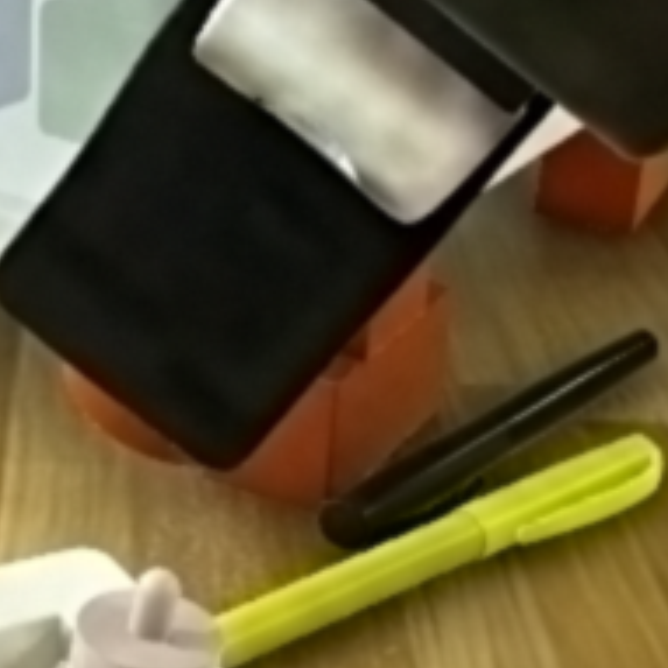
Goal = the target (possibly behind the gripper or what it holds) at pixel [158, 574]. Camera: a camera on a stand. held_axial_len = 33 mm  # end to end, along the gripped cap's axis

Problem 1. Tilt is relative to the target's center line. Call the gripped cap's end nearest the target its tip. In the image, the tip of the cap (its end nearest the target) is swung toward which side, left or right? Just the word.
left

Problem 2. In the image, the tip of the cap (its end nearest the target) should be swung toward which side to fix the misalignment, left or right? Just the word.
right

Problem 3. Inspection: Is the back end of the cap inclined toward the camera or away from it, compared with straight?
The back end is inclined 9° toward the camera.

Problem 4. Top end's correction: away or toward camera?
away

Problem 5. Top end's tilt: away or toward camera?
toward
